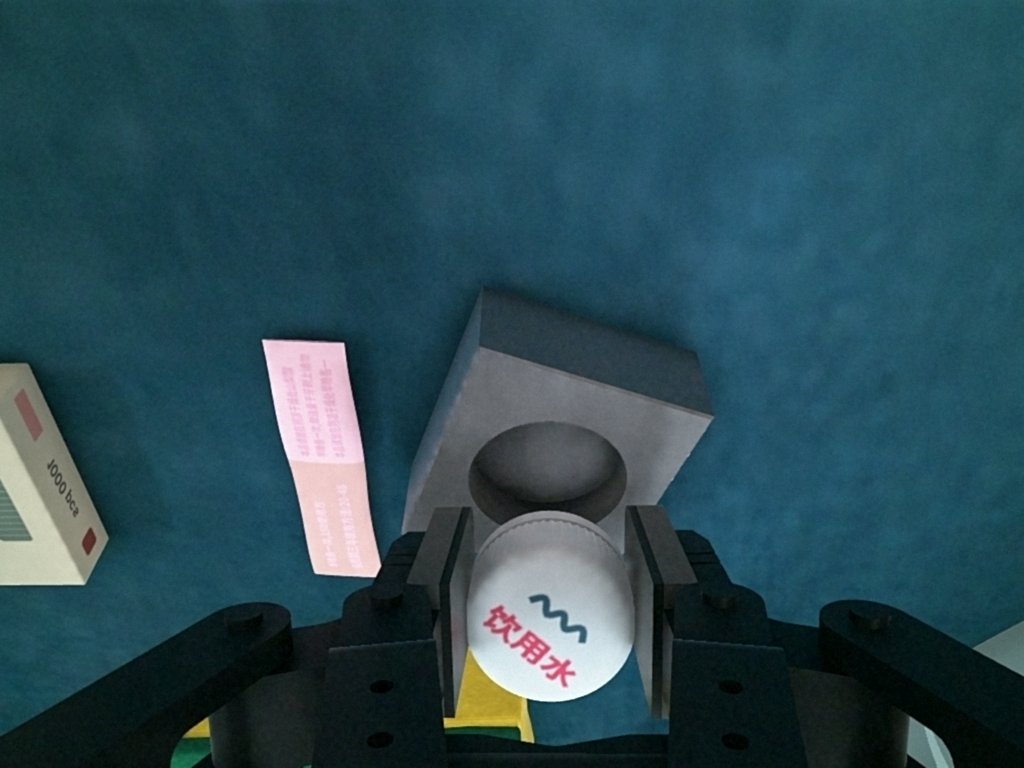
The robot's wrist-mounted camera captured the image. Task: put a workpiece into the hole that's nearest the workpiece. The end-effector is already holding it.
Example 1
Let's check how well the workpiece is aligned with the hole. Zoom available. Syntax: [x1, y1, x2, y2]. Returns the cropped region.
[290, 350, 670, 730]
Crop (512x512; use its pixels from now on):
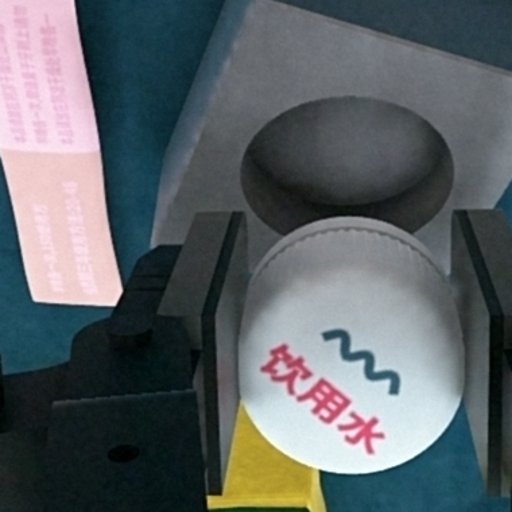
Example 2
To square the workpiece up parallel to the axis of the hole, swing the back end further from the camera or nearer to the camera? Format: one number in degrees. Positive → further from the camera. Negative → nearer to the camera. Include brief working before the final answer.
If it were straight, the workpiece would be seen about 51° from end-on
It's seen about 26° from end-on
Its back end leans 51 - 26 = 25° nearer to the camera, so its leading end points further from the camera
Answer: 25
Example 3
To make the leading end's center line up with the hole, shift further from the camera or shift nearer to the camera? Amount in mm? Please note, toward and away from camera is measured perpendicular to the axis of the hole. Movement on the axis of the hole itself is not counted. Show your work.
Leading end at [349, 317], hole at [347, 177]
Gap along the axis ≈ 18.0 mm
Pushed straight in, it lands at [346, 225]
Its miss has a component of 47.3 px further from the camera
Scale that way ≈ 4.59 px/mm
Offset = 47.3 / 4.59 = 10.3 mm
Answer: 10.3 mm nearer
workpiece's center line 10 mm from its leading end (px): [350, 350]
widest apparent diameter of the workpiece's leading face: 213 px
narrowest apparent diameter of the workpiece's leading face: 196 px
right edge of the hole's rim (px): [454, 174]
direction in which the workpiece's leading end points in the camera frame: [0.04, -0.21, 0.98]
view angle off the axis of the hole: 44 degrees
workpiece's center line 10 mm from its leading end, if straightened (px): [351, 375]
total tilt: 26 degrees
